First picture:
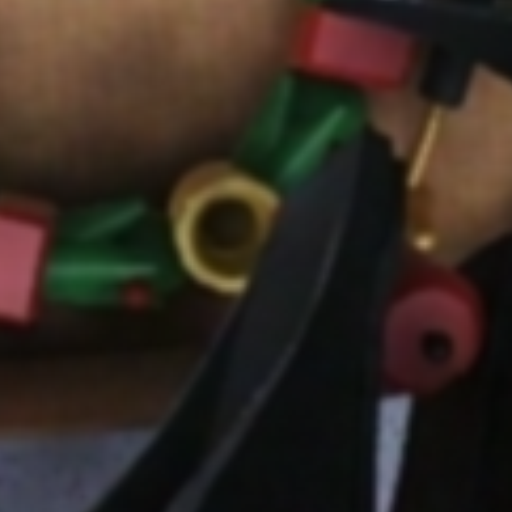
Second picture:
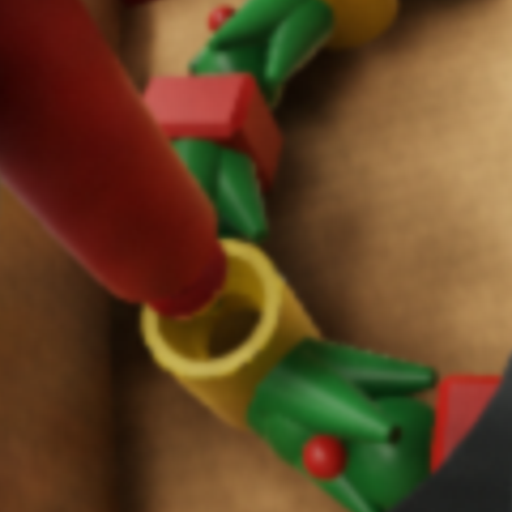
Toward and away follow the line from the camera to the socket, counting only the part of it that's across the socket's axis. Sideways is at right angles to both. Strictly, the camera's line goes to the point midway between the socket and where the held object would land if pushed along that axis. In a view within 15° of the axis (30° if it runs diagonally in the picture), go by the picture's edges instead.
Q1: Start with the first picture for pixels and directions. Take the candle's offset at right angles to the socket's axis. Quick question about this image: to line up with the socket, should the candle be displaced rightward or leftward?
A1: It should be displaced leftward.
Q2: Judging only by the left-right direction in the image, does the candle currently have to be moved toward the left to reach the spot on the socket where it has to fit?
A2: Yes
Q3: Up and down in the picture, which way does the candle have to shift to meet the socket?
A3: Down
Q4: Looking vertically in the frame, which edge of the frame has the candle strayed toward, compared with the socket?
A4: The top edge
